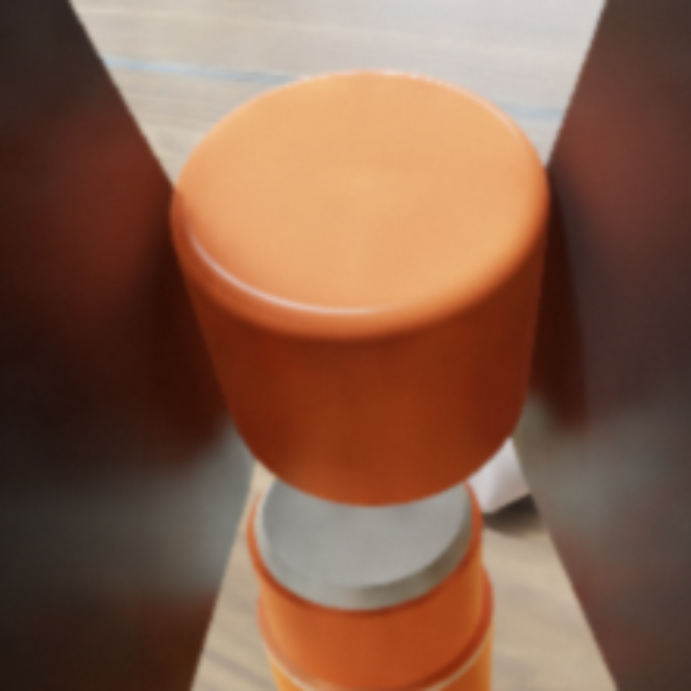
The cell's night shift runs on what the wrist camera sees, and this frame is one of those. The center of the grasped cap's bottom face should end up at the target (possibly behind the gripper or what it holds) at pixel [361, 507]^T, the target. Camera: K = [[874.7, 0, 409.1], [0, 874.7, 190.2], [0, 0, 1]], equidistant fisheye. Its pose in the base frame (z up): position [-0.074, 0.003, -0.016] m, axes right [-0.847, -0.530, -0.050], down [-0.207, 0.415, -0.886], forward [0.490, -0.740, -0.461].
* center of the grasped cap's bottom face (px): (376, 371)
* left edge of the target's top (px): (251, 516)
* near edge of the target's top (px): (370, 594)
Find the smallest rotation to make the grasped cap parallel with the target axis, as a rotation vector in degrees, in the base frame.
[13, 10, 0]
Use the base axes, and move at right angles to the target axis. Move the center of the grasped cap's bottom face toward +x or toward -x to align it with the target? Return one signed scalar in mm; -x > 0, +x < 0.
-2.1
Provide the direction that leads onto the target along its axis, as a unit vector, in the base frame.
[0.00, 0.00, -1.00]
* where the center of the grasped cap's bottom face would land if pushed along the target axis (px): (389, 503)
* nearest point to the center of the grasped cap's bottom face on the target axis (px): (345, 375)
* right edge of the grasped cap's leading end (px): (525, 353)
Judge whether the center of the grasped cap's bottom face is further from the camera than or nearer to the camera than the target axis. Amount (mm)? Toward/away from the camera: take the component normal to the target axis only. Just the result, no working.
further, 0.1 mm
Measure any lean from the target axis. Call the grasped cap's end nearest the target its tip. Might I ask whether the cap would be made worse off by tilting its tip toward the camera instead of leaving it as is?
No
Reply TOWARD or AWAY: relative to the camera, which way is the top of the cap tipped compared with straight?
TOWARD
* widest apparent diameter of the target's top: 221 px
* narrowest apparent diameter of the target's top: 161 px
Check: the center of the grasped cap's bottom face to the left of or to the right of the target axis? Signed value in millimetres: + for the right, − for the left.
2.8
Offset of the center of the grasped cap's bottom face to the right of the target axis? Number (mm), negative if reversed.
2.8
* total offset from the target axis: 2.8 mm
